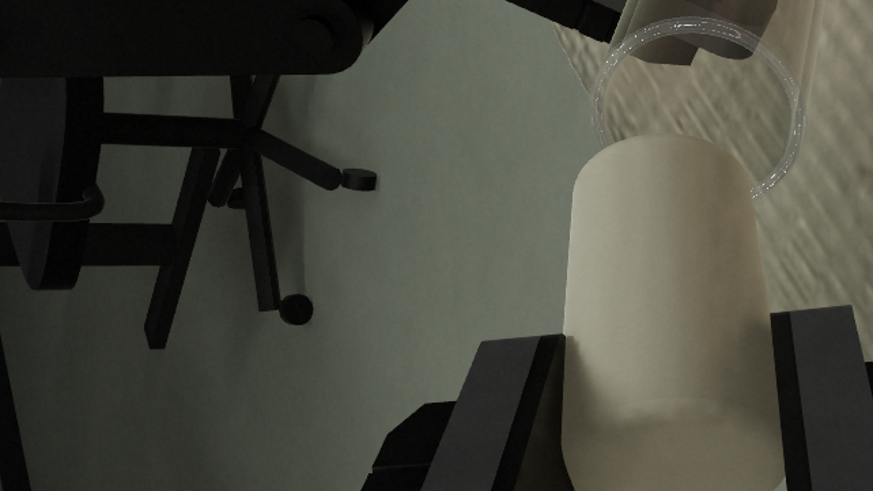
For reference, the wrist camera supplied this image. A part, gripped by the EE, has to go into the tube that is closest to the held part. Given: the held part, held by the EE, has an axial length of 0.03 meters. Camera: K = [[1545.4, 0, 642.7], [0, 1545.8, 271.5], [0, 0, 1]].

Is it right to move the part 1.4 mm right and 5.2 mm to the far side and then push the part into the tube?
No. That move goes the wrong way. Tilt the part's tail end 14.4° left and 16.2° to the near side, pivoting on its leading end. Move the part 1.4 mm right and 5.2 mm to the near side. Then guide it straight in.
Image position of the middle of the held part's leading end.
(661, 185)
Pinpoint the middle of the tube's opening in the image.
(696, 121)
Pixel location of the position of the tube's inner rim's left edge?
(603, 95)
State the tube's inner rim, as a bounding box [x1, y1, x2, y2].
[602, 35, 790, 202]
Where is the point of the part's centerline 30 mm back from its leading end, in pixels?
(673, 474)
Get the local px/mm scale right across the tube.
10.8
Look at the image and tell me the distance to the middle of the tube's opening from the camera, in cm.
14.3 cm
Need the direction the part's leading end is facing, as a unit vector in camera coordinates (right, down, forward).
[-0.02, -0.81, 0.59]
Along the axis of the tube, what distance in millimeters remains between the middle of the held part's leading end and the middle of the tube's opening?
4.0 mm
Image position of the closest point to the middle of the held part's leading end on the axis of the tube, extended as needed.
(690, 143)
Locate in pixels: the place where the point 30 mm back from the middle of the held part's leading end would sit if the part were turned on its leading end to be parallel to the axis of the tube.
(600, 392)
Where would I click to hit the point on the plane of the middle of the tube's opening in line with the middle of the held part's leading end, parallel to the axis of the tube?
(668, 163)
